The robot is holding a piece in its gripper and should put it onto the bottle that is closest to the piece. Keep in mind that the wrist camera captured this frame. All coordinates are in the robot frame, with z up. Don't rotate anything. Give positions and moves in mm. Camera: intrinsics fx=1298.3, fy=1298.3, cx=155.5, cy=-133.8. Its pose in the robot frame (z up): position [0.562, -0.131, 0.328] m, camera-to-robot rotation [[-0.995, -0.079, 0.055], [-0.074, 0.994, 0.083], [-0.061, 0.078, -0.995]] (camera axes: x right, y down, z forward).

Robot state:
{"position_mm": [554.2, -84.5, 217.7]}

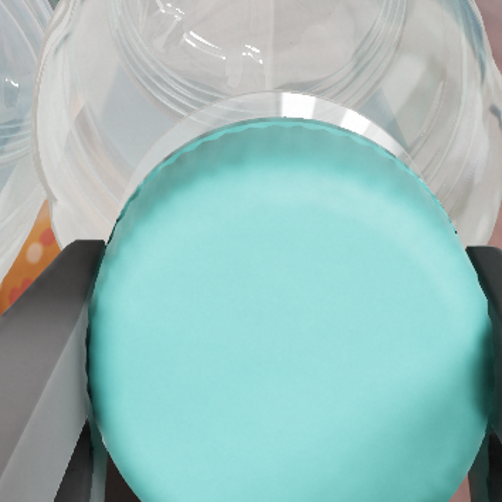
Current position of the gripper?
[554.2, -84.5, 217.7]
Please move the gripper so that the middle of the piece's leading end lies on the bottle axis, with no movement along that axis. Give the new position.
[554.1, -82.5, 217.7]
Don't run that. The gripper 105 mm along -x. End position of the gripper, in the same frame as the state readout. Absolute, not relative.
[449.2, -84.5, 217.7]
